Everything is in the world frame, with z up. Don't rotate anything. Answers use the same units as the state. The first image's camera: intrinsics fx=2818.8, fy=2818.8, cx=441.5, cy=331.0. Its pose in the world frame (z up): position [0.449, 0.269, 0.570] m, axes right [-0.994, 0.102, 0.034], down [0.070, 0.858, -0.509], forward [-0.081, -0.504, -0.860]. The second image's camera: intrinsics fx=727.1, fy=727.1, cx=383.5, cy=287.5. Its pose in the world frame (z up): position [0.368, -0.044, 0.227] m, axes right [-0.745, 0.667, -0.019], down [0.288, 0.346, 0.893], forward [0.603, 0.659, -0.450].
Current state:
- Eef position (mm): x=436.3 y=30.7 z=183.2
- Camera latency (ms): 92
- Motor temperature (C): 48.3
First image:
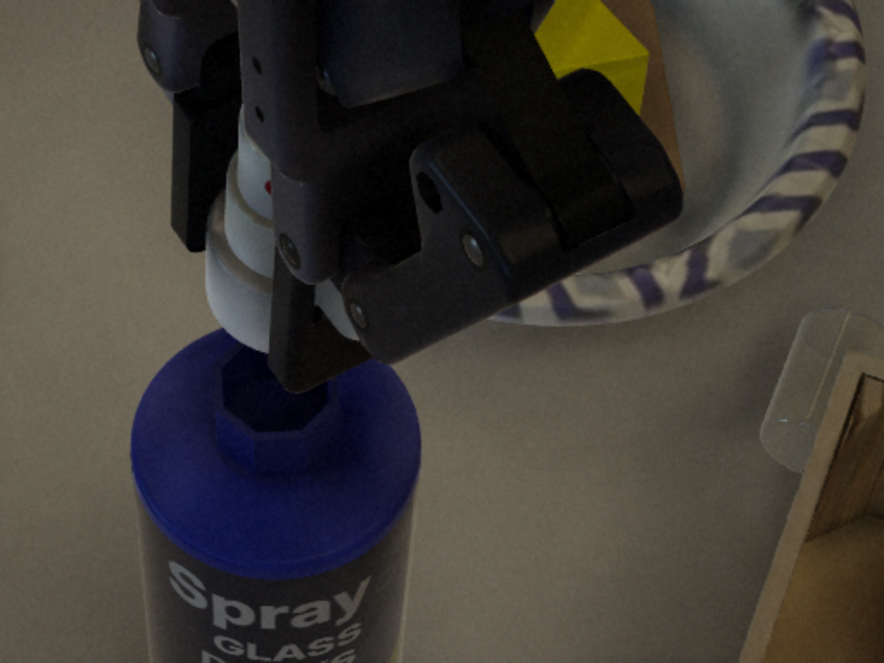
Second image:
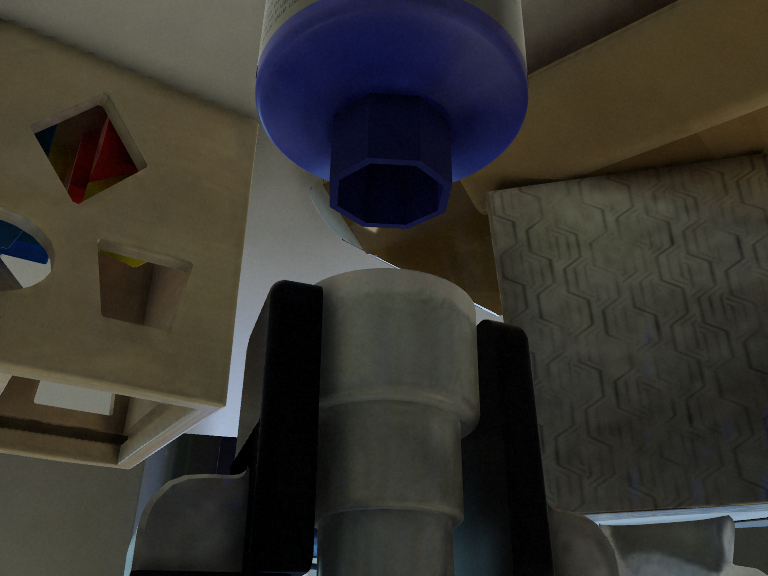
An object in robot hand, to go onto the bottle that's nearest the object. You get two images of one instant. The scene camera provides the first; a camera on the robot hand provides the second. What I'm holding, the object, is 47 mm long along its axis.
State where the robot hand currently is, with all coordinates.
x=436.3 y=30.7 z=183.2
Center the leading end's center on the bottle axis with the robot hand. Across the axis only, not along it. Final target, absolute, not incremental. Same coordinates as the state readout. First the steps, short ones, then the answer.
Now at x=436.3 y=30.7 z=183.2
Move by x=3.2 y=4.0 z=0.0
x: 436.3 + 3.2 = 439.5
y: 30.7 + 4.0 = 34.7
z: 183.2 + 0.0 = 183.2
Final answer: x=439.5 y=34.7 z=183.2
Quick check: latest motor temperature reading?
48.3 C
